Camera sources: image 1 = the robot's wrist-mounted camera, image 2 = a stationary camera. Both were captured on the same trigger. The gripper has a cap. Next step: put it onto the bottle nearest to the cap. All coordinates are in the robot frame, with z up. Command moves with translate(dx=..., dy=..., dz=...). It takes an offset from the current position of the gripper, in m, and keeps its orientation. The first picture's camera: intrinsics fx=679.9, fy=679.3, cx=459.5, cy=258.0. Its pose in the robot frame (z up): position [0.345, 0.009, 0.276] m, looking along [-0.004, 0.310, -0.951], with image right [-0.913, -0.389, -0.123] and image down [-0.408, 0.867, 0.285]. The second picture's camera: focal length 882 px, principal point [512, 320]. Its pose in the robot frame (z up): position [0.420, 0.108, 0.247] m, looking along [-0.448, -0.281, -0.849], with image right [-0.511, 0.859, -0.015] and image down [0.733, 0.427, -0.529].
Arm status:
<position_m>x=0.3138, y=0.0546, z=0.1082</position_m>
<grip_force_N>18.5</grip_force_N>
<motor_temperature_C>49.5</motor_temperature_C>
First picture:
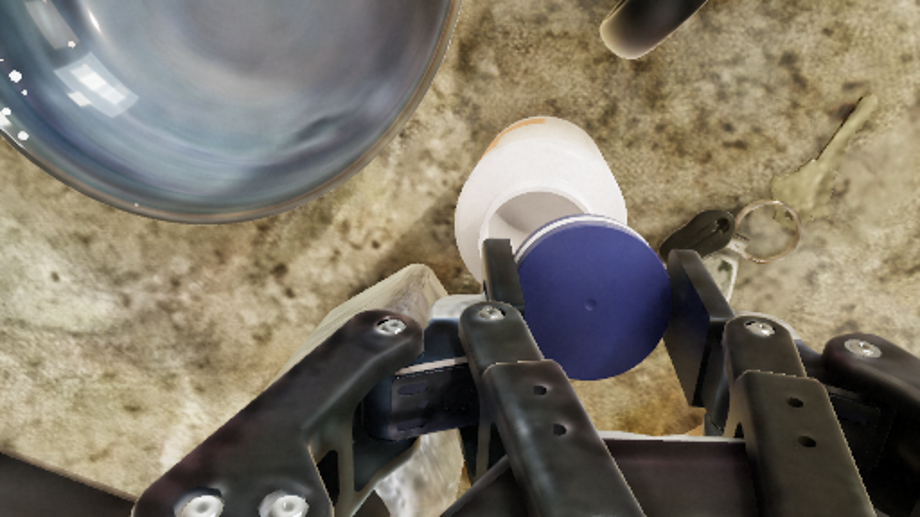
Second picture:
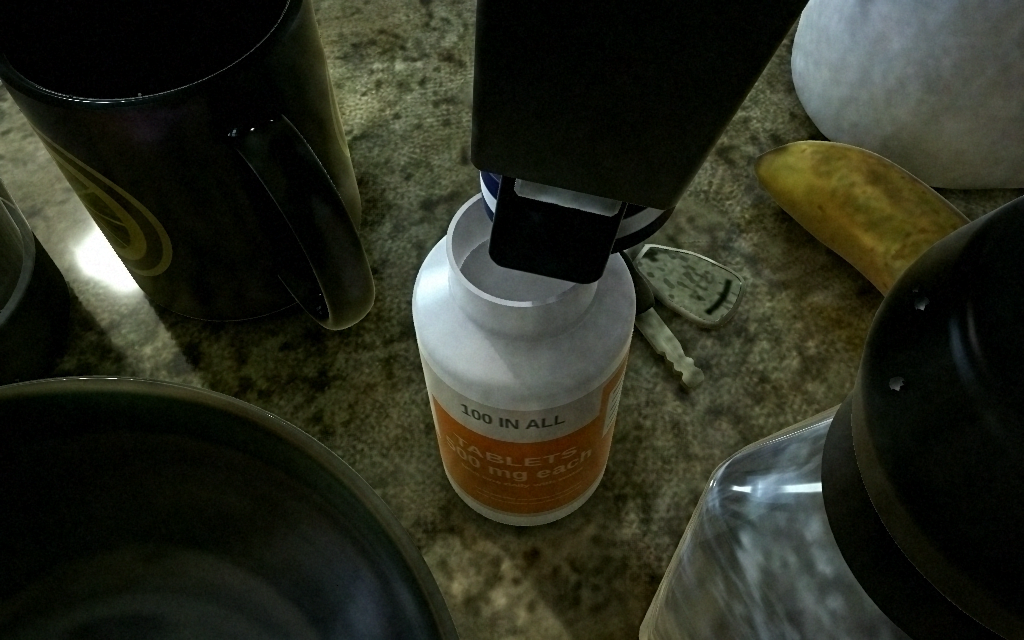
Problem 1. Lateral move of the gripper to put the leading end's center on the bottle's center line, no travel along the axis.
translate(dx=0.0145, dy=-0.0048, dz=0.0000)
